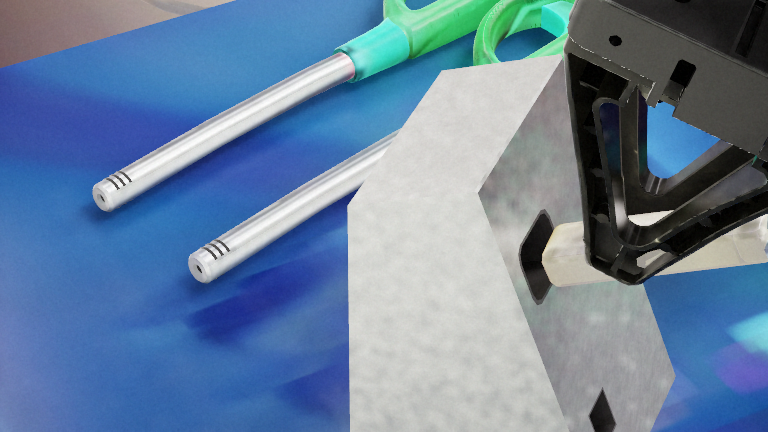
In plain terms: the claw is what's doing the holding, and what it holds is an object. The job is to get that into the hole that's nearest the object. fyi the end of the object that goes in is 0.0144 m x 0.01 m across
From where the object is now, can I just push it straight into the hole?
Not yet. Turn the object 4° clockwise, as seen from its rear end. Then guide it straight in.
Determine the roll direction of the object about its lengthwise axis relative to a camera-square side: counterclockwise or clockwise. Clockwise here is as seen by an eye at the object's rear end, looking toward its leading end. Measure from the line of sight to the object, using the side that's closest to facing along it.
Counterclockwise
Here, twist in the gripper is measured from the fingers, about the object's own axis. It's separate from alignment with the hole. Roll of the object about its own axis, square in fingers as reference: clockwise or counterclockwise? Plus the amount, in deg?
1° clockwise
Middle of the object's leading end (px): (552, 256)
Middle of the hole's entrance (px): (541, 256)
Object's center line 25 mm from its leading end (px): (649, 244)
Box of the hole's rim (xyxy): [517, 207, 563, 306]
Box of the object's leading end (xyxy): [536, 222, 567, 290]
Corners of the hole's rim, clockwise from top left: (544, 207), (563, 259), (537, 306), (517, 253)
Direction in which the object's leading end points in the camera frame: [-0.86, 0.12, 0.49]
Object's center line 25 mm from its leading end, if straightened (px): (650, 247)
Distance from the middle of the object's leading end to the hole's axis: 0 mm
